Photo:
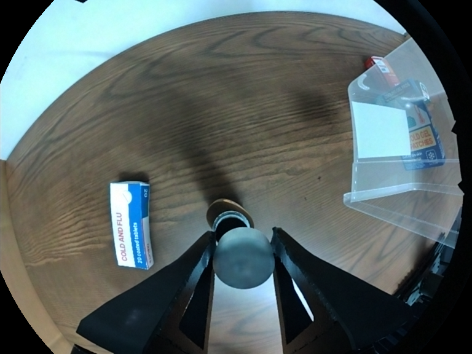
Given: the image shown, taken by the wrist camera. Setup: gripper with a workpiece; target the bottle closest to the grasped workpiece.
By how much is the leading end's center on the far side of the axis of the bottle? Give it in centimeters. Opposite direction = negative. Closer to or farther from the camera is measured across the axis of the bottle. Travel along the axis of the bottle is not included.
0.34

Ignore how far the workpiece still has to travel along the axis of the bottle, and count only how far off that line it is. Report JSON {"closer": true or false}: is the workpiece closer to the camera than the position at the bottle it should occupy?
{"closer": false}

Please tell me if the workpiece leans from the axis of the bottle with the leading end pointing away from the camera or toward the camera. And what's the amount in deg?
toward, 5°

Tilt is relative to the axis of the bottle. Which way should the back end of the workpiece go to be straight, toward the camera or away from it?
Toward the camera, by 5°.

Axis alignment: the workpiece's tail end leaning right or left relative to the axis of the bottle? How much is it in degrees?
left, 7°

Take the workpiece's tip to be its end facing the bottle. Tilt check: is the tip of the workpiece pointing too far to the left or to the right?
right

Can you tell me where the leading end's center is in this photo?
[244, 252]

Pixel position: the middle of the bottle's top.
[231, 234]

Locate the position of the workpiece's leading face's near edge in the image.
[238, 227]

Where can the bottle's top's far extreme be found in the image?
[235, 250]

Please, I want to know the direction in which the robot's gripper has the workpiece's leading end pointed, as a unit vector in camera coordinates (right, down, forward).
[0.05, -0.03, 1.00]

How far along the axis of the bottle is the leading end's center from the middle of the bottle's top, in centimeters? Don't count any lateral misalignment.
Unclear at this size: about 2.90 to 4.30 cm. A closer look would settle it.

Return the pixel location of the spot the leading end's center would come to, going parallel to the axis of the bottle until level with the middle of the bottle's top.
[239, 237]

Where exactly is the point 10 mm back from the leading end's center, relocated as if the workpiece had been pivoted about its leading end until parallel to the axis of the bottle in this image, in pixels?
[246, 259]
